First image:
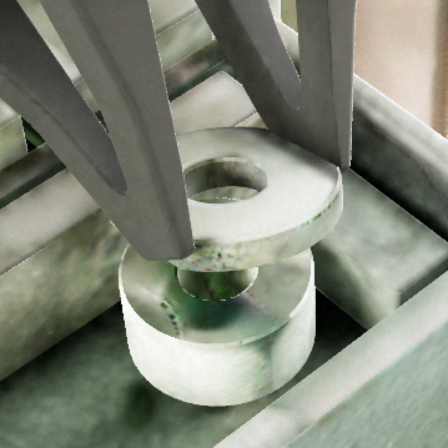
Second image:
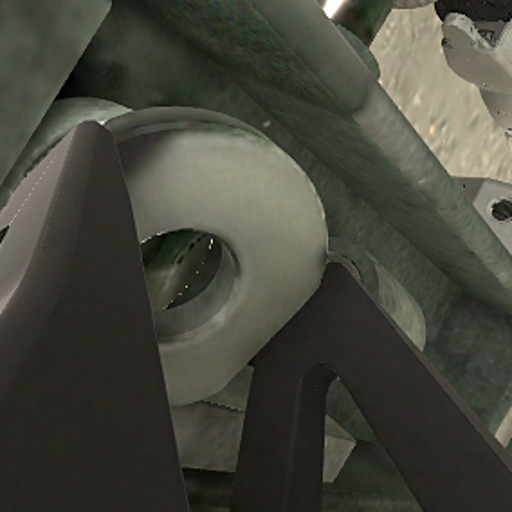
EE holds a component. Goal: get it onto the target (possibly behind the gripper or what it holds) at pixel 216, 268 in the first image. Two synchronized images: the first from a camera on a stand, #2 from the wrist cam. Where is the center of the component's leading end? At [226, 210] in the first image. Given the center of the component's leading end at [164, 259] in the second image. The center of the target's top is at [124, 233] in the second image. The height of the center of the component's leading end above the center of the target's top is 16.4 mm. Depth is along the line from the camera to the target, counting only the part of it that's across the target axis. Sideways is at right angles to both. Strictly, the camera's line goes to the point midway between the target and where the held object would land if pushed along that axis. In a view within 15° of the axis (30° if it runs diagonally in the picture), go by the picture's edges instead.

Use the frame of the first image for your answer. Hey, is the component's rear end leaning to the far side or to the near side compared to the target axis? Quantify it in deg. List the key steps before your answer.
If it were straight, the component would be seen about 43° from end-on
It's seen about 60° from end-on
Its rear end leans 60 - 43 = 17° to the far side, so its leading end points to the near side
=> 17° to the far side
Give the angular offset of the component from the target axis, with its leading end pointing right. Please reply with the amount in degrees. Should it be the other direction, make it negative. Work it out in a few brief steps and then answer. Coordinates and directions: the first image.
Leading end at [226, 210]
10 mm back along its center line: [222, 166]
If it were straight, that would be at [223, 175]
The difference has a component of 0.6 px left
At about 5.16 px/mm, that's 0.6 / 5.16 = 0.1 mm
Its rear end leans asin(0.1 / 10) = 1° that way, so its leading end points right
=> 1
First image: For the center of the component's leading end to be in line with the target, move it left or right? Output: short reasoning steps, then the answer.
Leading end at [226, 210], target at [216, 268]
Gap along the axis ≈ 16.4 mm
Pushed straight on, it lands at [230, 264]
Its miss has a component of 15.0 px right
Scale that way ≈ 4.89 px/mm
Offset = 15.0 / 4.89 = 3.1 mm
=> Left
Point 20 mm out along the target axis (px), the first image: [210, 201]
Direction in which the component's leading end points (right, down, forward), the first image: [0.06, 0.85, 0.52]
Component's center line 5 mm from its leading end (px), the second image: [172, 279]
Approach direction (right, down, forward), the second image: [-0.57, -0.32, 0.76]
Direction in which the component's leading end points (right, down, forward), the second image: [-0.30, -0.45, 0.84]
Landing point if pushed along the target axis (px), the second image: [116, 220]
